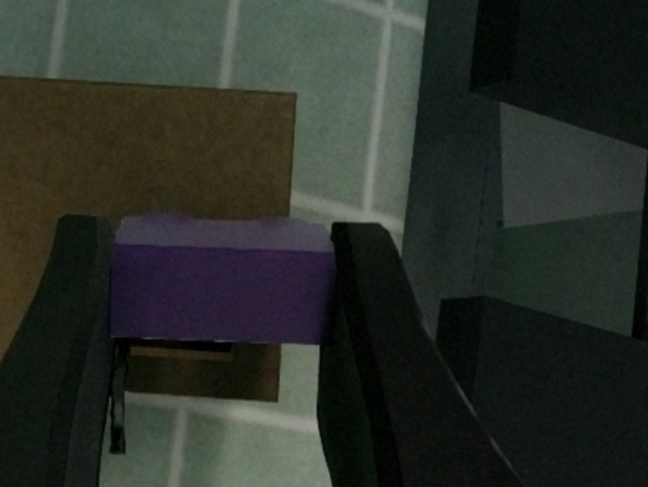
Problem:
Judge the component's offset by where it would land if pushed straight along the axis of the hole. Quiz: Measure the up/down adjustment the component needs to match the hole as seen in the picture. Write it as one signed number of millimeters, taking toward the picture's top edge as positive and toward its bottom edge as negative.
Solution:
-12.3 mm
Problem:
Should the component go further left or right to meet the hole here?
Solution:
left
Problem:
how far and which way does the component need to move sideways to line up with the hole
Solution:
12.5 mm left
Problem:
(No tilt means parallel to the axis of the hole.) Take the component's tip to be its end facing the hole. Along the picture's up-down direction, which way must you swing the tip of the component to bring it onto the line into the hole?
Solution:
Downward
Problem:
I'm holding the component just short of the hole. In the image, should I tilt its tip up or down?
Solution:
Down
